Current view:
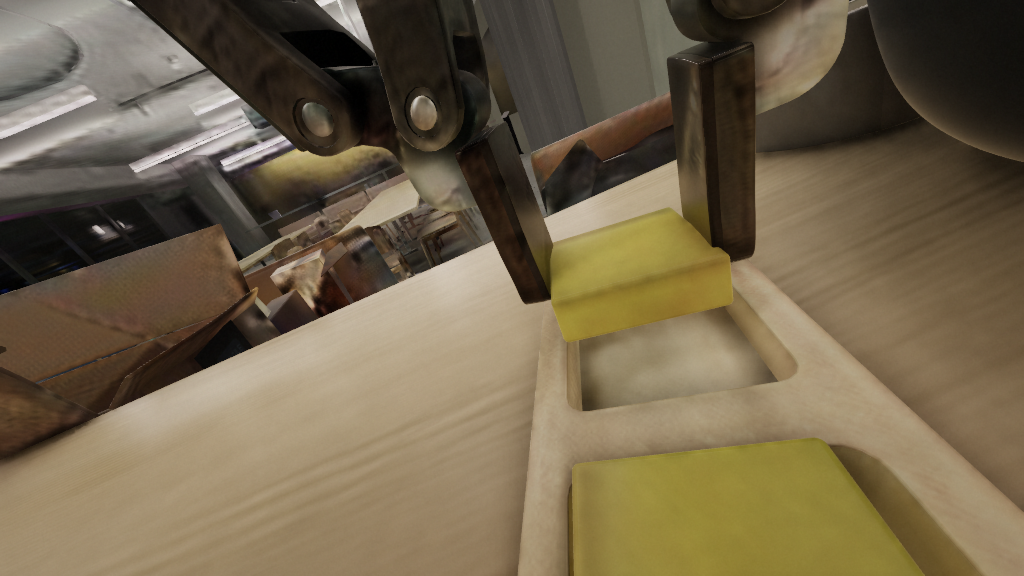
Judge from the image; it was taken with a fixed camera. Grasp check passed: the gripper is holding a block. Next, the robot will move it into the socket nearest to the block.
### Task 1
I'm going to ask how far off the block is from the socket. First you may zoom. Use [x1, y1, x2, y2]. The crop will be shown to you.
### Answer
[490, 100, 940, 550]
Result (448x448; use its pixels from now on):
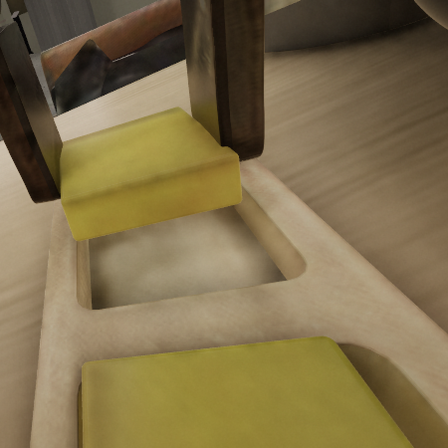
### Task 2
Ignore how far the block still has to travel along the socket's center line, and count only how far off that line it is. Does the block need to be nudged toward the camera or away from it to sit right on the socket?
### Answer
Toward it
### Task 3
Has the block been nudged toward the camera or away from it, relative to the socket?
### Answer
Away from it
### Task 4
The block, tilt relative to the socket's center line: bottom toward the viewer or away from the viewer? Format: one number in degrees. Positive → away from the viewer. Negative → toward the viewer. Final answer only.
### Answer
-1
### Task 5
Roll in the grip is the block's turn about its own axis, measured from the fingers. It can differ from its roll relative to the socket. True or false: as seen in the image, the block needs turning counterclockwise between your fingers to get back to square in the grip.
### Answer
False
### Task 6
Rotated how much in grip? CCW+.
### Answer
+6°
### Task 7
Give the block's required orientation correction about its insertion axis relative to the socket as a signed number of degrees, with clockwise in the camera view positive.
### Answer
3°
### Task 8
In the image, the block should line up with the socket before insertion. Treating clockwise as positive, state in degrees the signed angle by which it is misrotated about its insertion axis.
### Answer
-3°
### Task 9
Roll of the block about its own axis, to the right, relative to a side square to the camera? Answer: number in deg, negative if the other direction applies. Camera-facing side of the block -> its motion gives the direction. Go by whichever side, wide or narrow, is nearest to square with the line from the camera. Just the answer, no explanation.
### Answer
6
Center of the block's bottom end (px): (137,187)
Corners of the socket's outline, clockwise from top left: (75,202), (224,164), (319,274), (76,312)
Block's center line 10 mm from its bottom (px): (128,150)
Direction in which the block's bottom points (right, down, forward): [0.34, 0.84, 0.43]
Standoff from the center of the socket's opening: 7.0 mm
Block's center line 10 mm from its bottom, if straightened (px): (127,150)
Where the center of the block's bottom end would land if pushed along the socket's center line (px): (143,210)
